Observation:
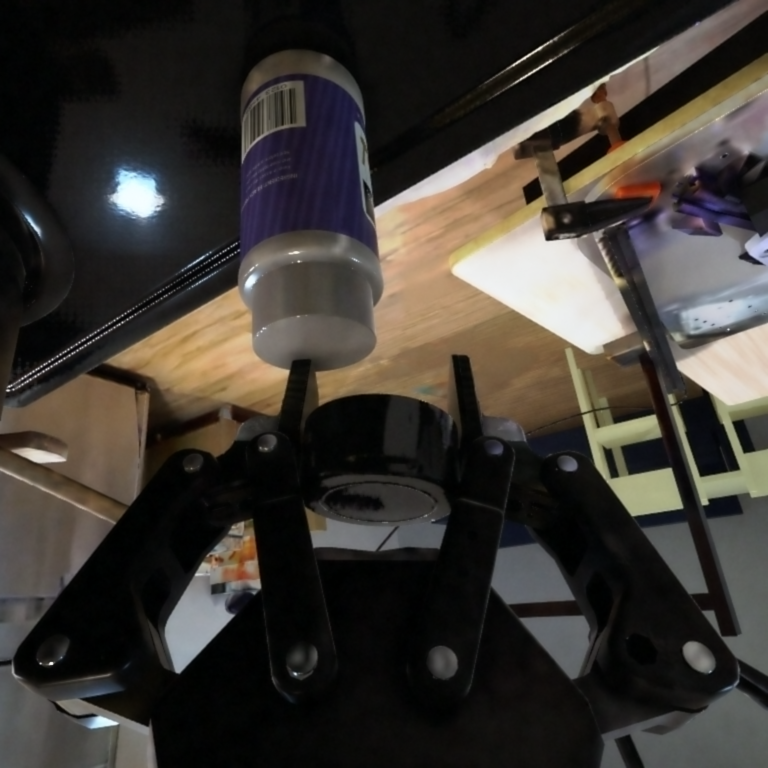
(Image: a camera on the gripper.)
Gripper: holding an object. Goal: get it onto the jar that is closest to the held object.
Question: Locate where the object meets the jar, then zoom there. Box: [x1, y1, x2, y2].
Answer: [110, 140, 560, 590]
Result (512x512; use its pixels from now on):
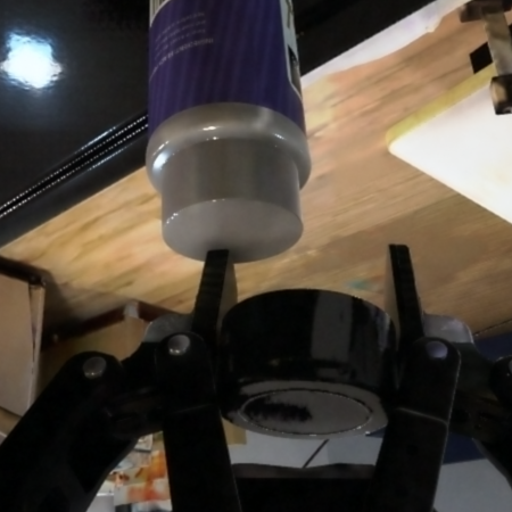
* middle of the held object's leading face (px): (308, 333)
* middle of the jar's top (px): (234, 235)
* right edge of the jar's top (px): (304, 230)
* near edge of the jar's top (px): (227, 199)
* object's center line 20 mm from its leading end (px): (305, 407)
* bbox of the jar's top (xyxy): [161, 199, 303, 264]
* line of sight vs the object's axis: 62.9°
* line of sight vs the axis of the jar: 62.8°
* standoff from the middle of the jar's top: 29.8 mm
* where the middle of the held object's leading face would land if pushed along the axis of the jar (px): (298, 230)
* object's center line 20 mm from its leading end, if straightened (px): (316, 410)
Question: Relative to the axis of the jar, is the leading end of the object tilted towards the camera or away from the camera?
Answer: away
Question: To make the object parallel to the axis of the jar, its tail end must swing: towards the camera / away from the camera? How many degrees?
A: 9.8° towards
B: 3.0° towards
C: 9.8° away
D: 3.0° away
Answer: C
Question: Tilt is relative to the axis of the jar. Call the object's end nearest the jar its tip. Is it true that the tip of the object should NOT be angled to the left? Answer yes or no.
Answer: no
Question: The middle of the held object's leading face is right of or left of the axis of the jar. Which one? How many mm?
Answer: right, 17.8 mm
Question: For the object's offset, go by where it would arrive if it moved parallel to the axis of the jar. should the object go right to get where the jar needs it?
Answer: no
